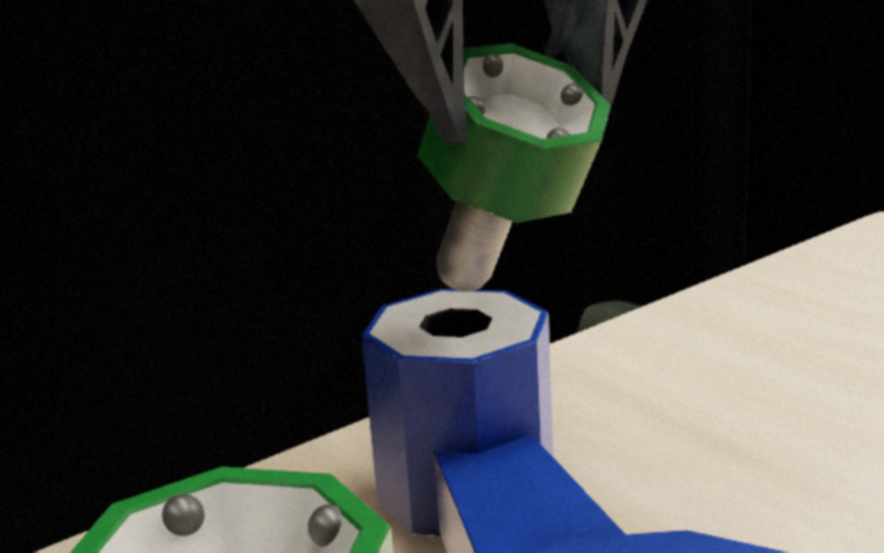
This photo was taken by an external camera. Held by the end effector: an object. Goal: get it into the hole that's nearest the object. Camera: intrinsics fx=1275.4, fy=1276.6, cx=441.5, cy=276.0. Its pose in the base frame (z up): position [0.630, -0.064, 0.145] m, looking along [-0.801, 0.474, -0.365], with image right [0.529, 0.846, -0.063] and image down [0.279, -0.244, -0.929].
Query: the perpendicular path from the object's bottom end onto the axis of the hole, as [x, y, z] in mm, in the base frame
[-2.2, -0.5, 0.0]

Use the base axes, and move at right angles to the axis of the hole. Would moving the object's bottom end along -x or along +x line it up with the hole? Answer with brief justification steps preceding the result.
Move right ≈ -1.5 mm, along [0.52, 0.85, 0.00]
Move to the far side ≈ 1.7 mm, along [-0.85, 0.52, 0.00]
x: -1.5 × 0.52 + 1.7 × -0.85 = -2.2 mm
=> -x

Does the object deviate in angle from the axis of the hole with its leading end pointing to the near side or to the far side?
far side

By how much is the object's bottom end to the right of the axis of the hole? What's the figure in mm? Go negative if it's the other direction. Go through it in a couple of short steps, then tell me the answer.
Leading end at [460, 276], hole at [455, 322]
Gap along the axis ≈ 10.8 mm
Pushed straight in, it lands at [463, 325]
Its miss has a component of 7.6 px right
Scale that way ≈ 4.89 px/mm
Offset = 7.6 / 4.89 = 1.6 mm
=> 1.6

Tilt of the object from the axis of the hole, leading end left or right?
left

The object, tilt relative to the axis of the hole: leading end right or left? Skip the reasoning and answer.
left

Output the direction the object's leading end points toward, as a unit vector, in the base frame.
[-0.45, -0.09, -0.89]

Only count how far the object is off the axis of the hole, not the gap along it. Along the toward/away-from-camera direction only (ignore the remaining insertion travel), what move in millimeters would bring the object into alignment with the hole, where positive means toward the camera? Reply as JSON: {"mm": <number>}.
{"mm": -1.7}

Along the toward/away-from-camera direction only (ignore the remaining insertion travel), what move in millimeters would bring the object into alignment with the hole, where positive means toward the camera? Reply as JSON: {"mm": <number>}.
{"mm": -1.7}
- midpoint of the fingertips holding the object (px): [505, 144]
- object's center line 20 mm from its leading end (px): [488, 199]
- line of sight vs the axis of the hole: 66°
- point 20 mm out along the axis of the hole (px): [449, 230]
